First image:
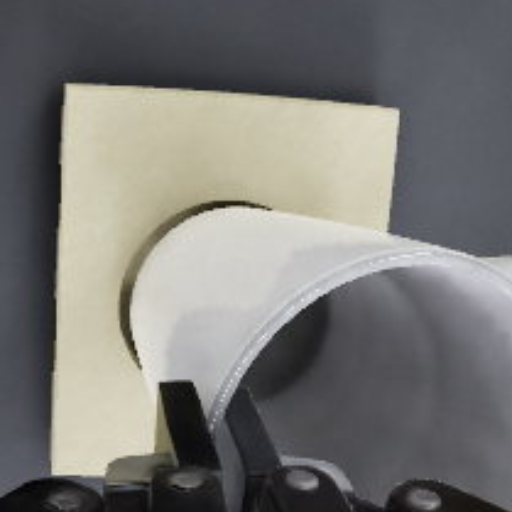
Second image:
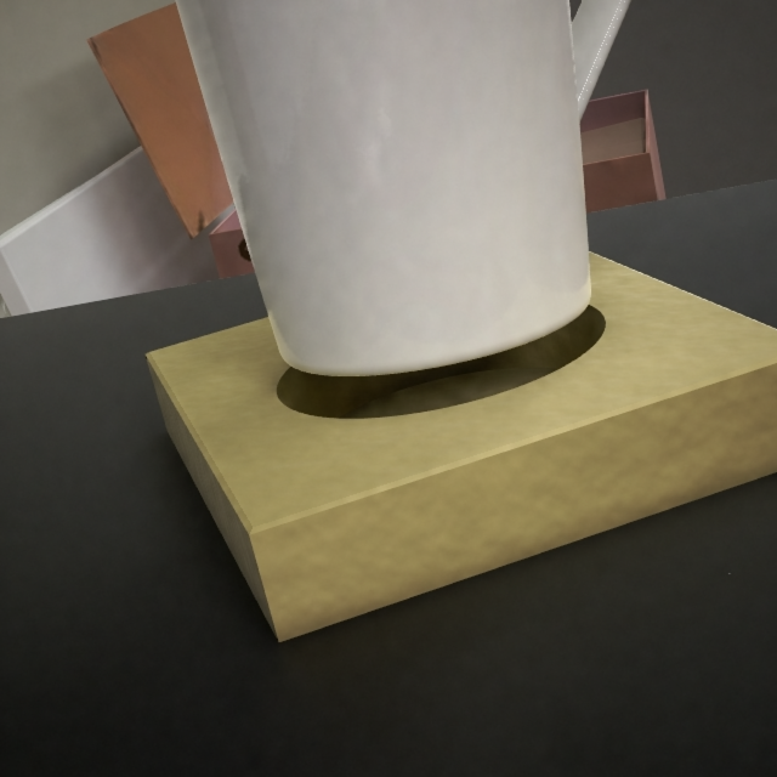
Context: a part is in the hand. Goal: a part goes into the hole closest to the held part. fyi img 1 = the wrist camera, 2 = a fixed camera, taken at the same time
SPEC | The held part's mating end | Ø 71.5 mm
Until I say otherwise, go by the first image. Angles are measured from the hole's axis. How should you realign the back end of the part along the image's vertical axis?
Tilt it down

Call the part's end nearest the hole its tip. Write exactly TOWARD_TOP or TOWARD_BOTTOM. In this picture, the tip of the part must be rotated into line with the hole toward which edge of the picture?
TOWARD_TOP

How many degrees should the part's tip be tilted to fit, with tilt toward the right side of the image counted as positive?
2°
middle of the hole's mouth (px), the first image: [226, 306]
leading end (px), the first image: [231, 308]
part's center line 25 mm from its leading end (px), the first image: [253, 328]
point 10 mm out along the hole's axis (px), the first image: [232, 315]
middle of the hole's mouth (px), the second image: [439, 352]
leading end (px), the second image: [435, 327]
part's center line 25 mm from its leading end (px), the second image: [414, 216]
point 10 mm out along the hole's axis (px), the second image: [429, 309]
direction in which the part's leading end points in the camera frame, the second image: [0.19, 0.94, 0.27]
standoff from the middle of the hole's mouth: 5 mm
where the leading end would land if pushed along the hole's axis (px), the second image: [441, 350]
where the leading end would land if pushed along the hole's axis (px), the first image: [228, 304]
